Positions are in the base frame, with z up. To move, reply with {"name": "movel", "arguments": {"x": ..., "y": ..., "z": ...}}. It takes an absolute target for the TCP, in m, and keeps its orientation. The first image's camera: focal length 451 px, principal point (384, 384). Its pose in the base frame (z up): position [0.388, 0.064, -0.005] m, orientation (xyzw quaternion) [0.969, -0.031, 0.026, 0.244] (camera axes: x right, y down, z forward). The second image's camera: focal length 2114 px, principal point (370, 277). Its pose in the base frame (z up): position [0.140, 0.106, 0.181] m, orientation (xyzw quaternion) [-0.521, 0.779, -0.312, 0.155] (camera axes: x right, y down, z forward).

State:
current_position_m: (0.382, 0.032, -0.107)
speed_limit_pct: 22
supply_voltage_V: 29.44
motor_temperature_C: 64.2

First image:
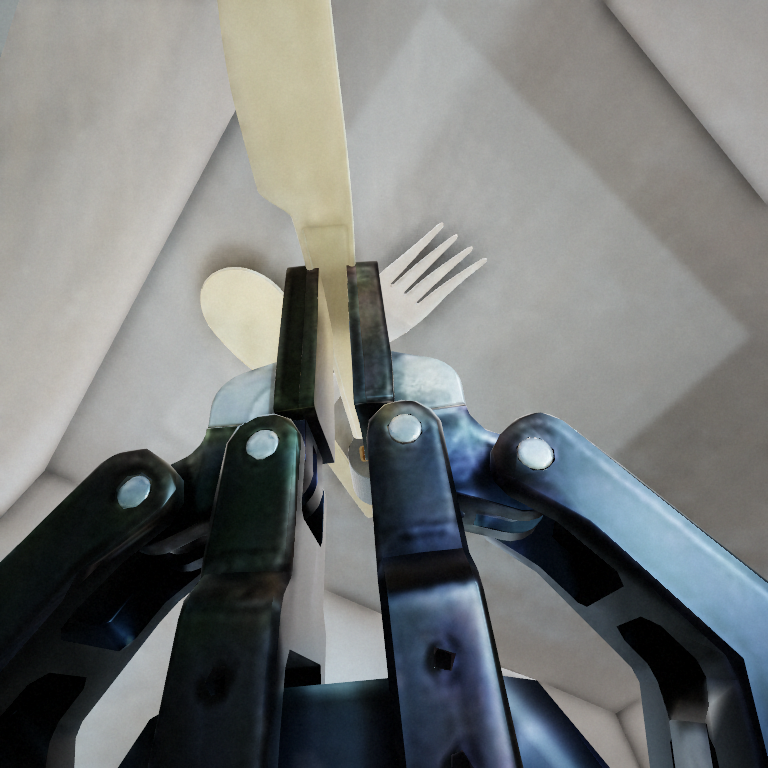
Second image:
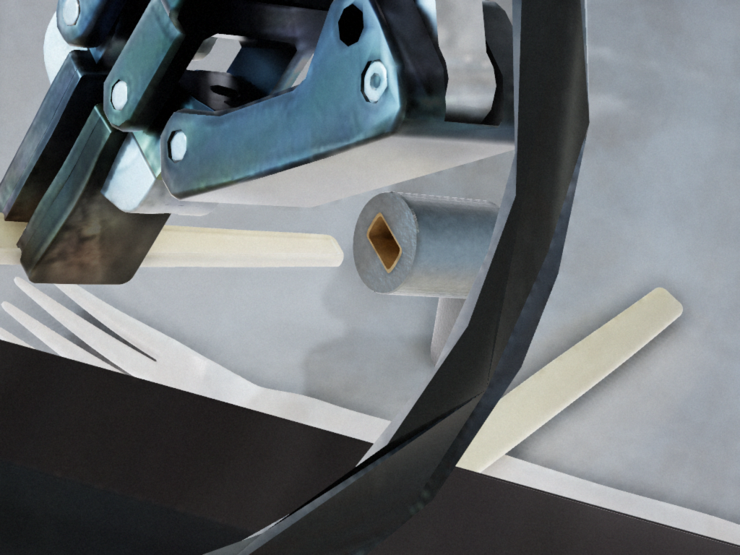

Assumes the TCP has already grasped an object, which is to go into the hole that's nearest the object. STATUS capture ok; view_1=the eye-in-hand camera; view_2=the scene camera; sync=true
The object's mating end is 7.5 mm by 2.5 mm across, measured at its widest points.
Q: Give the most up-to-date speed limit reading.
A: 22%
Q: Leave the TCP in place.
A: {"name": "movel", "arguments": {"x": 0.382, "y": 0.032, "z": -0.107}}
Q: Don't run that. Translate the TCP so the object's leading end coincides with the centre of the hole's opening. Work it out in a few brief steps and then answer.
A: Now at (0.382, 0.032, -0.107)
Move by (0.004, -0.013, -0.007)
x: 0.382 + 0.004 = 0.386
y: 0.032 - 0.013 = 0.019
z: -0.107 - 0.007 = -0.114
So: {"name": "movel", "arguments": {"x": 0.386, "y": 0.019, "z": -0.114}}
